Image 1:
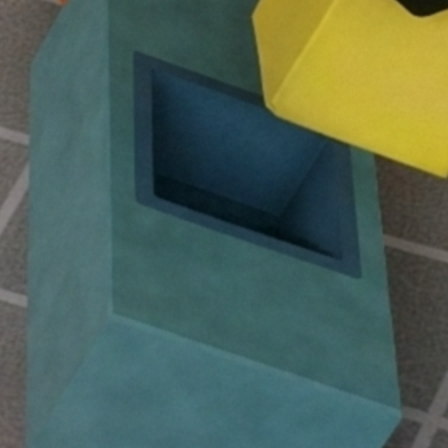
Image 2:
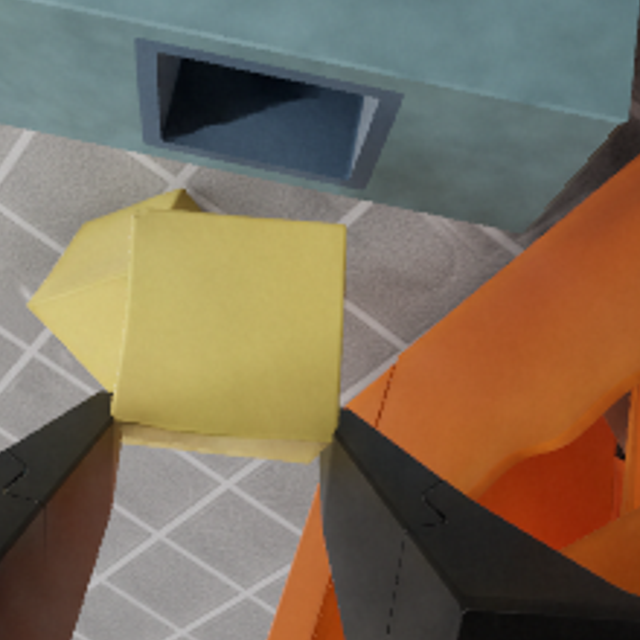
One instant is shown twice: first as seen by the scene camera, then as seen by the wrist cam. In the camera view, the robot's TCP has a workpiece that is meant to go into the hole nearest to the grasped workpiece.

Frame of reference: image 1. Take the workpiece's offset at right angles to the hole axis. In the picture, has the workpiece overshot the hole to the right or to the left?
It has overshot to the right.
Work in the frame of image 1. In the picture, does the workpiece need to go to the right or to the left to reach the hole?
It needs to go to the left.
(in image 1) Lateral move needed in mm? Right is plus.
-9 mm
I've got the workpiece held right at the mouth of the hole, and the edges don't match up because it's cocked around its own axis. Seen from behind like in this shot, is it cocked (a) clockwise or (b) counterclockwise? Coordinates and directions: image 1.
a
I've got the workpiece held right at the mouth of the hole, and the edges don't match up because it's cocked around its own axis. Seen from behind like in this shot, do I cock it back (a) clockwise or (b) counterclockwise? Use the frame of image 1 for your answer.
b
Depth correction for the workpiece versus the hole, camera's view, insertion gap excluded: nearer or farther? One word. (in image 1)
nearer
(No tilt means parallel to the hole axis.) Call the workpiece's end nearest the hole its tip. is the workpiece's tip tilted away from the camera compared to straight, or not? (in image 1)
no
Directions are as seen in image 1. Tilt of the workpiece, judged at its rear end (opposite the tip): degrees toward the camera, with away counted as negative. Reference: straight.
-7.8°
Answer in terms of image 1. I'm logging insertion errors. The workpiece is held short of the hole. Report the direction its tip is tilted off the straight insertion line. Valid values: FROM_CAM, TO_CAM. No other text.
TO_CAM
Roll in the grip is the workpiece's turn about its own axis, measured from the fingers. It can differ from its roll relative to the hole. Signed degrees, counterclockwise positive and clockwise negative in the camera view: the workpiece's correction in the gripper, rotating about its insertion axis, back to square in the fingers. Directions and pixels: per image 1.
1.8°
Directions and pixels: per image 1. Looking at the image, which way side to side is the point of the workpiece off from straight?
Right
